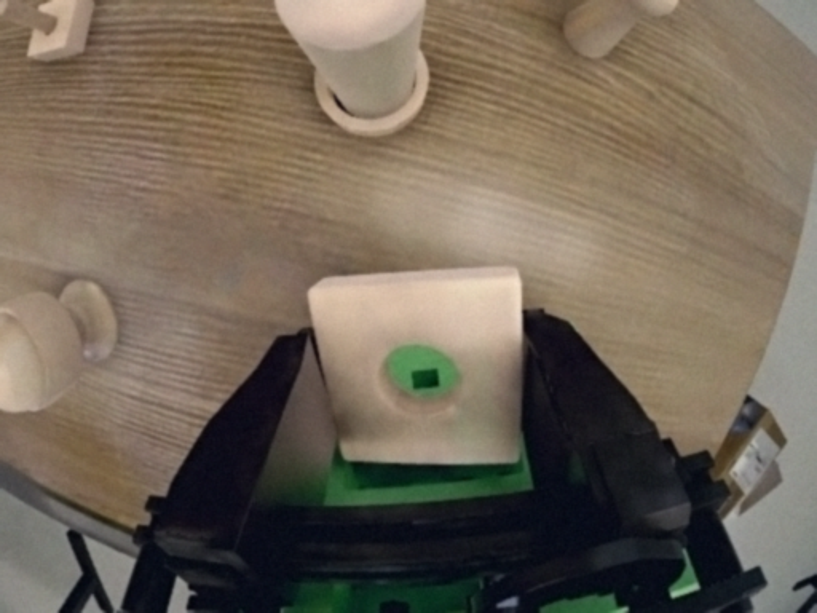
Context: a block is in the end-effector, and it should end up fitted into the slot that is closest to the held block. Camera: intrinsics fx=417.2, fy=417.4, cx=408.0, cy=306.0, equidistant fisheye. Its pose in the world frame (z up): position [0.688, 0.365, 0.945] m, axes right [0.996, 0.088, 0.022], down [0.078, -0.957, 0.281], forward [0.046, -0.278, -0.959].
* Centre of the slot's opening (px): [432, 464]
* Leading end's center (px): [430, 453]
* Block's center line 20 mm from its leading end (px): [422, 382]
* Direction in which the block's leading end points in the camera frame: [0.12, 0.94, 0.31]
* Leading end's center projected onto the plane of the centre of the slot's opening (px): [432, 463]
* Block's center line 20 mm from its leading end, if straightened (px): [423, 396]
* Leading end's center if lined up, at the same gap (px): [430, 454]
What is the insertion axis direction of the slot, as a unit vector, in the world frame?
[0.20, -0.94, -0.27]
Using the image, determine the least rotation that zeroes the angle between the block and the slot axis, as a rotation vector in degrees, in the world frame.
[14, 3, 0]
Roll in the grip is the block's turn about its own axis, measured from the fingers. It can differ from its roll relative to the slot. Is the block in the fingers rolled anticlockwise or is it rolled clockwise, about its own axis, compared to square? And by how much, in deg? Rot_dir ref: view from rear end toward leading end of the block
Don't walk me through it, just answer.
10 degrees clockwise
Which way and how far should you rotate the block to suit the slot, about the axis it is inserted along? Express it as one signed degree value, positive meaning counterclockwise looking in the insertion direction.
+10°
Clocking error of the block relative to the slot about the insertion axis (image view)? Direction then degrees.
CW 10 deg
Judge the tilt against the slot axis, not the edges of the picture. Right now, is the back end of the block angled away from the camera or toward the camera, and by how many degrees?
Away from the camera, 14 degrees
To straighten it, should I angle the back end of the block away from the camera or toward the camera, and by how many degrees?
Toward the camera, 14 degrees
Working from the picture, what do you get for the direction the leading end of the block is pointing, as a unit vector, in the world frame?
[0.20, -0.98, -0.03]
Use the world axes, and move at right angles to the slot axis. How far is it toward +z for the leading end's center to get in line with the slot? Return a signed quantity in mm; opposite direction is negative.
0
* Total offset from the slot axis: 0 mm
